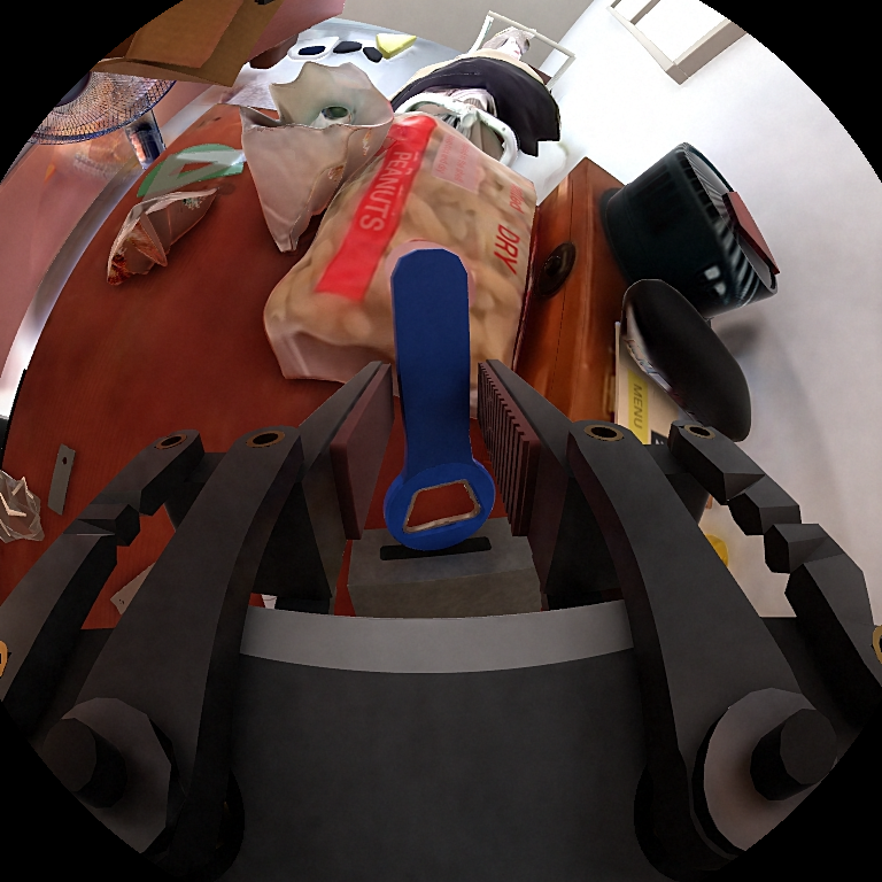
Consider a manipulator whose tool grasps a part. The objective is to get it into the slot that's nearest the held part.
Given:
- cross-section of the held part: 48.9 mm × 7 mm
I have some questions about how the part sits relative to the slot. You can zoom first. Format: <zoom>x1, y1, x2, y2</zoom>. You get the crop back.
<zoom>230, 250, 740, 760</zoom>
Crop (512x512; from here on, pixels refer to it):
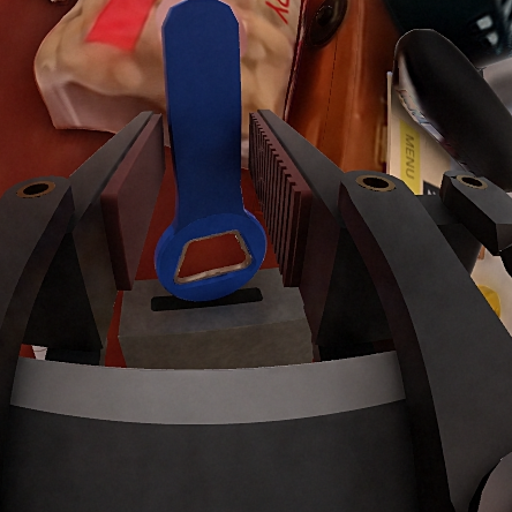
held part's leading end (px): (214, 295)
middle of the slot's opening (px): (206, 299)
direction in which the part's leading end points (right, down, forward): [0.04, 0.86, 0.50]
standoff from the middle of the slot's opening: 0.8 mm
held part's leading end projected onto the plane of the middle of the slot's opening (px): (214, 296)
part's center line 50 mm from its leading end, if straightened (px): (211, 199)
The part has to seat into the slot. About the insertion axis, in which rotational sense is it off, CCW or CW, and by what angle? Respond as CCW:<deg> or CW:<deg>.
CCW:11
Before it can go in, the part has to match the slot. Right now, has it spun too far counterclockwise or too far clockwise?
counterclockwise
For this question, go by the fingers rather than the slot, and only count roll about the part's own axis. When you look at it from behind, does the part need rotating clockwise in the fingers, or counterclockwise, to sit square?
clockwise
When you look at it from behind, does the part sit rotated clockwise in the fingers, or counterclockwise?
counterclockwise
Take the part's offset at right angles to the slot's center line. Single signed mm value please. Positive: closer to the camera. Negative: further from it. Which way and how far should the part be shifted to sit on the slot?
2.0
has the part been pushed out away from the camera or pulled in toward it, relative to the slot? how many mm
pushed out away from the camera, 2.0 mm
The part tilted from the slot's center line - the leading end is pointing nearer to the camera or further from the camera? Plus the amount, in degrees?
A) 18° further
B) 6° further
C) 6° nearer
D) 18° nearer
B
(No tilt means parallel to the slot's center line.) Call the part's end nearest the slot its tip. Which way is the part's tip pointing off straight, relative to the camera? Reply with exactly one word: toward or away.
away
